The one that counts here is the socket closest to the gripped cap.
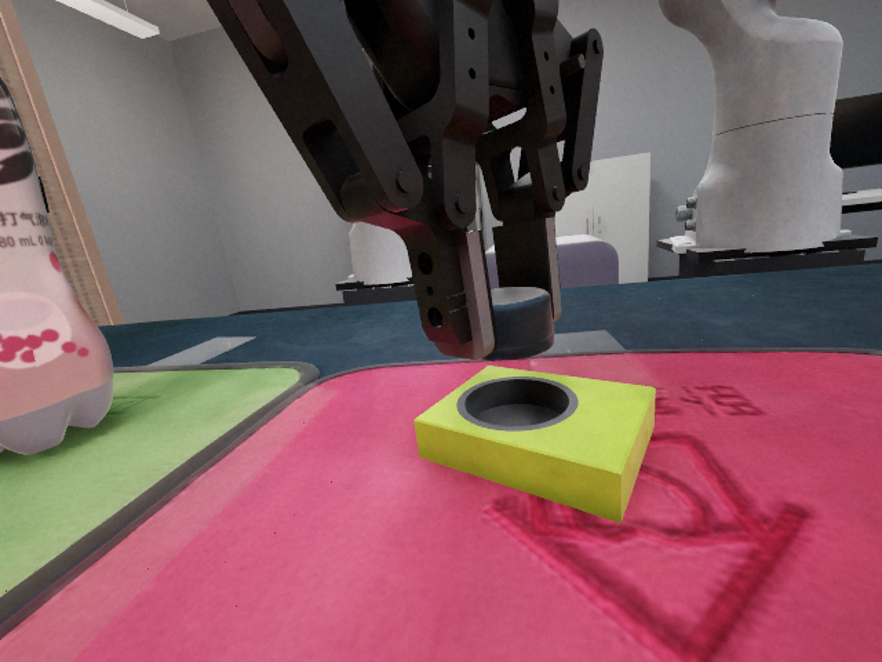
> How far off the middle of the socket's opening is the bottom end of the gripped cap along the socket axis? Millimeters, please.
19 mm
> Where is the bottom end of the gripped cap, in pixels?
[507, 344]
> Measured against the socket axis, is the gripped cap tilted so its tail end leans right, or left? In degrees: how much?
Left, 1°
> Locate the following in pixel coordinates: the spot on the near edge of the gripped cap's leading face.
[508, 361]
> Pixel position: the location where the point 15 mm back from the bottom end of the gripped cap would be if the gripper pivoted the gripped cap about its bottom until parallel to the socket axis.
[503, 302]
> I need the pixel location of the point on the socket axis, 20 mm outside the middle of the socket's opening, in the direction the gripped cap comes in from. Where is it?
[511, 345]
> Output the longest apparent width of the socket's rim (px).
104 px
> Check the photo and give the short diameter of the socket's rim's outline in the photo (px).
47 px
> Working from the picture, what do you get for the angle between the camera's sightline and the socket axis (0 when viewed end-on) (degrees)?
64°
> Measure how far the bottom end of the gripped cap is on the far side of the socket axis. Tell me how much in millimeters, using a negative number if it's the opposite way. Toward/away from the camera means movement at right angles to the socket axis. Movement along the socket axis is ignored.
6
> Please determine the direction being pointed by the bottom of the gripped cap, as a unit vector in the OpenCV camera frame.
[0.13, 0.95, 0.27]
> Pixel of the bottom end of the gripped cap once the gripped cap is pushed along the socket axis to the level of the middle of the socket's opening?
[511, 393]
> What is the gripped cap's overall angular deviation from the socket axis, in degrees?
1°
